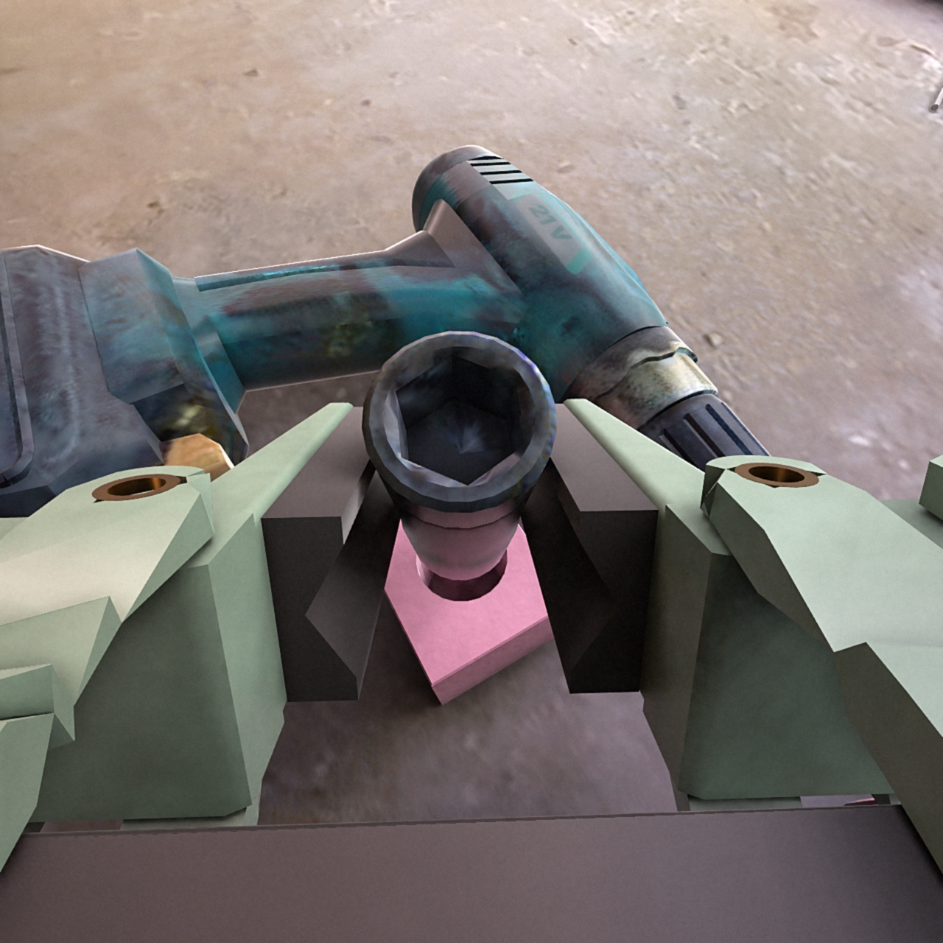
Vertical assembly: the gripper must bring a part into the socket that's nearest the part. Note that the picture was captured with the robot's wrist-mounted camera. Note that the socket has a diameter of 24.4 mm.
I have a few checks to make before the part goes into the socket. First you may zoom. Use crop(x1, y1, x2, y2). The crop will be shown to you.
crop(190, 110, 720, 640)
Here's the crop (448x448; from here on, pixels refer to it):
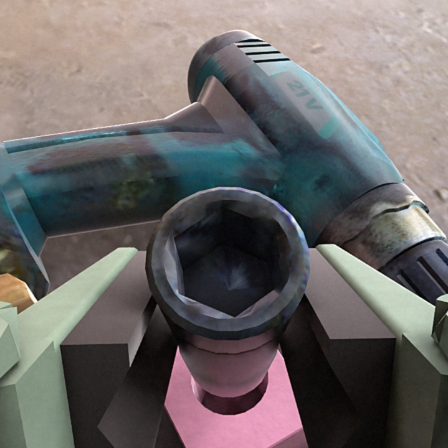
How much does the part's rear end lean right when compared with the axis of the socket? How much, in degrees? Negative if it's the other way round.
1
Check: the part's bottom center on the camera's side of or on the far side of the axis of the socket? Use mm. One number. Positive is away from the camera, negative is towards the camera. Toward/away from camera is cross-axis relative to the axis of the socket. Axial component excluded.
0.0
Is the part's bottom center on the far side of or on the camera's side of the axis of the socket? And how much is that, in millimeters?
0.0 mm
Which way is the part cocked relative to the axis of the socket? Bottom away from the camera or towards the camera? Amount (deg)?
Away, 13 degrees
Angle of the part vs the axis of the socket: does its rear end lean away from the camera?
No
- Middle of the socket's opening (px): (229, 377)
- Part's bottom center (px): (228, 356)
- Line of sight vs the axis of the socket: 21 degrees
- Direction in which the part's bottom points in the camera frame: [-0.02, 0.28, 0.96]
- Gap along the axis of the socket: 16.6 mm
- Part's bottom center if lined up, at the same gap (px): (227, 356)
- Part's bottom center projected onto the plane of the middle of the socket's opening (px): (231, 377)
